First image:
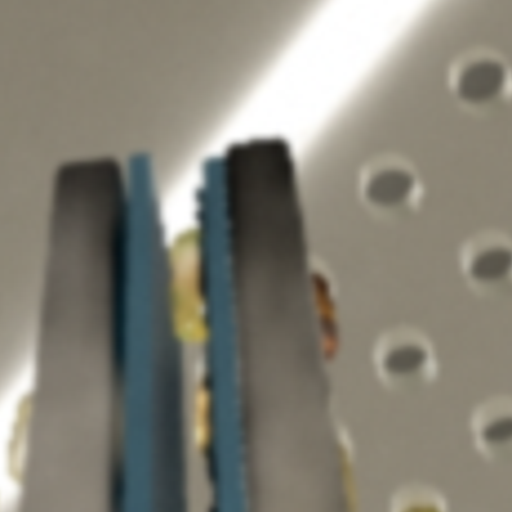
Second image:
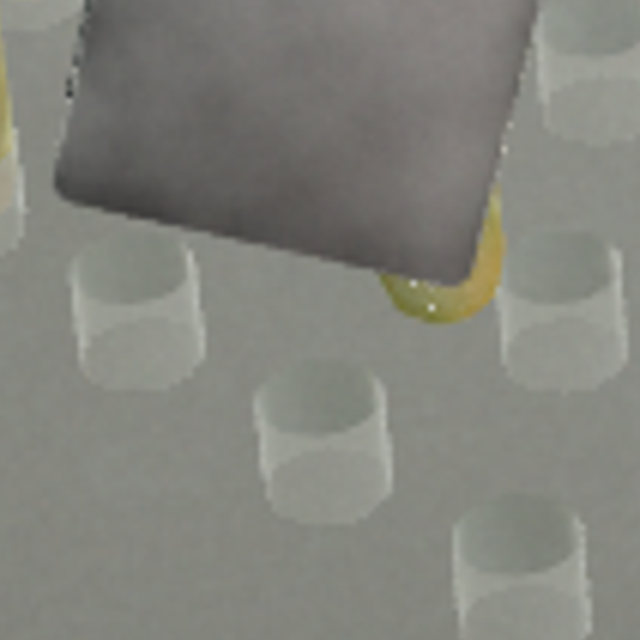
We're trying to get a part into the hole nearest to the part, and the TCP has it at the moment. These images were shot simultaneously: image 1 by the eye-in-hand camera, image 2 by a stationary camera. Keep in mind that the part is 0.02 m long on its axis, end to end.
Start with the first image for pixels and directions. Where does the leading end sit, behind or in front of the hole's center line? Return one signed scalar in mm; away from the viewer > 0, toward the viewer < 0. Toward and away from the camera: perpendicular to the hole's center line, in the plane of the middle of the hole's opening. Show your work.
The first image: leading end at [196, 246], hole at [198, 221]
The second image: leading end at [447, 313], hole at [517, 535]
Let g be the gap along the axis, d the offset away from the first image's camera, and s the offset to the right in the first image
s ≈ -0.1 mm
In the first image it looks 2.6 mm out along the axis: 0.38 g + 0.93 d = 2.6
In the second image it looks 10.6 mm out along the axis: 0.79 g - 0.19 d + 0.58 s = 10.6
Solving: g = 12.9 mm, d = -2.5 mm
Final answer: -2.5
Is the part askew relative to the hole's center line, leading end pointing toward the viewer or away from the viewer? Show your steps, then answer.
If it were straight, the part would be seen about 23° from end-on
It's seen about 21° from end-on
Its tail end leans 23 - 21 = 2° toward the viewer, so its leading end points away from the viewer
Final answer: away
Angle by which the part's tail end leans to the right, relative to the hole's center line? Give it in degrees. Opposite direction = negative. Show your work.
Leading end at [196, 246]
10 mm back along its center line: [195, 283]
If it were straight, that would be at [195, 285]
The difference has a component of 0.8 px to the left
At about 10.1 px/mm, that's 0.8 / 10.1 = 0.1 mm
Its tail end leans asin(0.1 / 10) = 1° that way, so its leading end points to the right
Final answer: -1
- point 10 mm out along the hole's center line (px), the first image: [197, 256]
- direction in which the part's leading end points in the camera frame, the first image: [0.05, -0.40, 0.92]
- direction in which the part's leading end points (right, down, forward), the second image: [0.11, 0.83, 0.54]
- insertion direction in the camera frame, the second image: [0.08, 0.84, 0.54]
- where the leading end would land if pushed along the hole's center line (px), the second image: [468, 531]
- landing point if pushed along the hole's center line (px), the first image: [198, 200]
